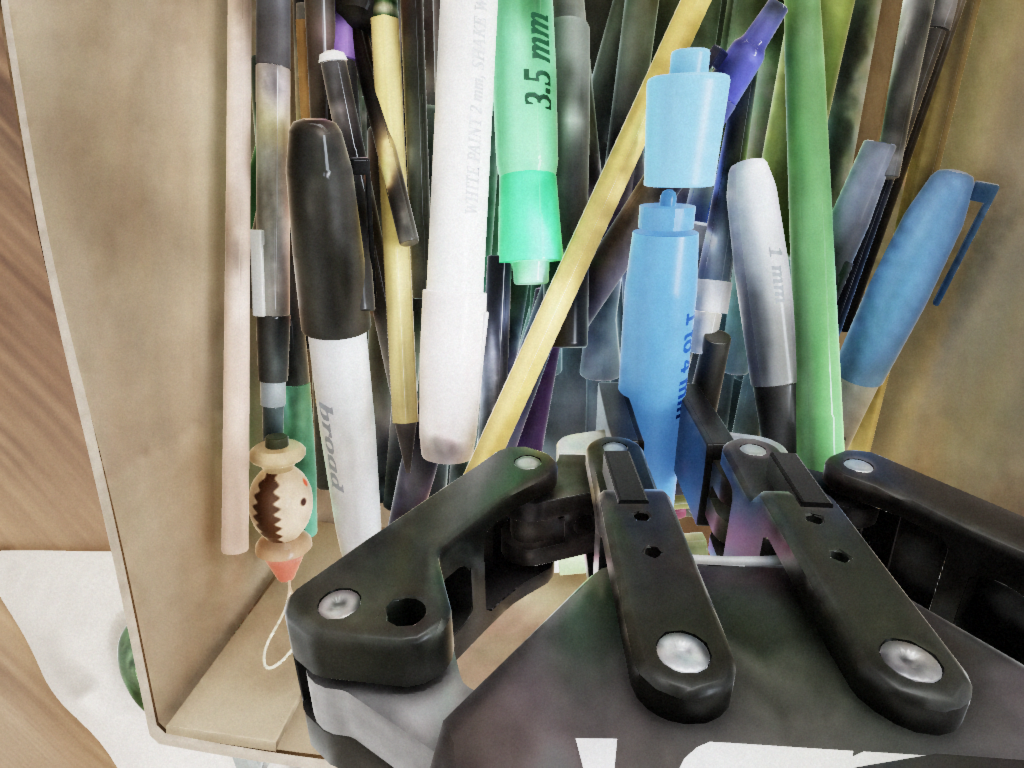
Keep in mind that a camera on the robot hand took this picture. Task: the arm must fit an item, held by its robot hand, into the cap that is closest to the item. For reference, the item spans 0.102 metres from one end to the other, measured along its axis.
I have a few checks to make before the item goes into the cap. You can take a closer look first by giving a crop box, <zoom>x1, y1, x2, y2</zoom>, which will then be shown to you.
<zoom>550, 160, 830, 440</zoom>
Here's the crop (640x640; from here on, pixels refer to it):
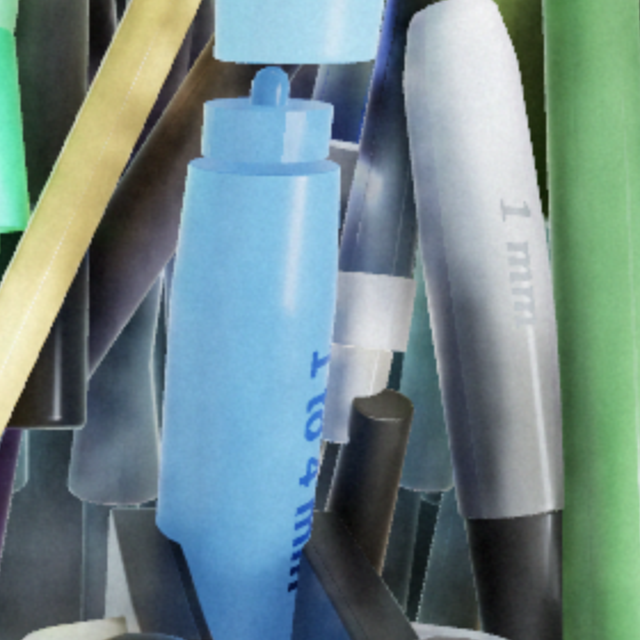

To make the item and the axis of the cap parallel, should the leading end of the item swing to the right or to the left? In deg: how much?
0 deg

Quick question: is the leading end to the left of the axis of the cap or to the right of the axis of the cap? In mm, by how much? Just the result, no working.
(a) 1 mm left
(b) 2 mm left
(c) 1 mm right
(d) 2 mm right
b

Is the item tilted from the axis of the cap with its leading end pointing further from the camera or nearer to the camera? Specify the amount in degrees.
1 deg nearer
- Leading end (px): (271, 66)
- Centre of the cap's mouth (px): (293, 58)
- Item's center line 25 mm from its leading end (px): (251, 306)
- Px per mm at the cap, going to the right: 10.2
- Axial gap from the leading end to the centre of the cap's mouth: 1 mm
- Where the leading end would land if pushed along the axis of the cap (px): (272, 58)
